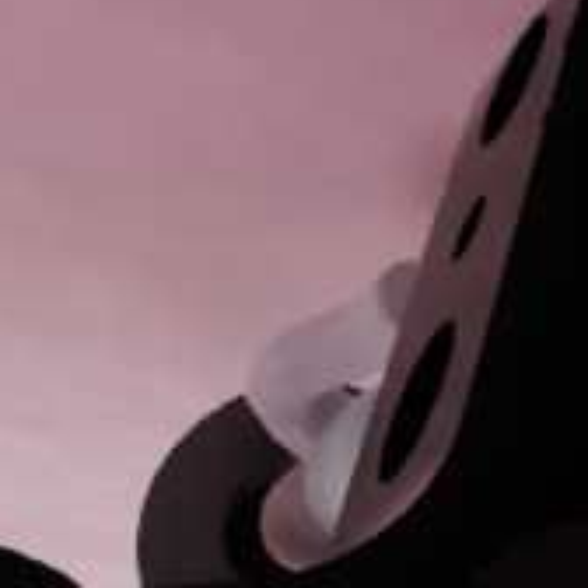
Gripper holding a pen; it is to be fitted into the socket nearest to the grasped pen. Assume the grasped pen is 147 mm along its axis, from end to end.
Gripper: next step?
Swing the pen's rear end 12 degrees left, pivoting on its leading end. Then push it straight in.
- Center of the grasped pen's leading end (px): [311, 522]
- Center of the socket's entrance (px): [300, 525]
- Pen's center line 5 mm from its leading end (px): [326, 511]
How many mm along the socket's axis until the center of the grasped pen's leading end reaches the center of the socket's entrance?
Unclear from nearly end-on: probably 0 to 13 mm. A side view would help.
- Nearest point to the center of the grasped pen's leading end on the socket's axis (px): [302, 518]
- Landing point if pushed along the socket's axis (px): [309, 529]
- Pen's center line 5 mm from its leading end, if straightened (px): [314, 510]
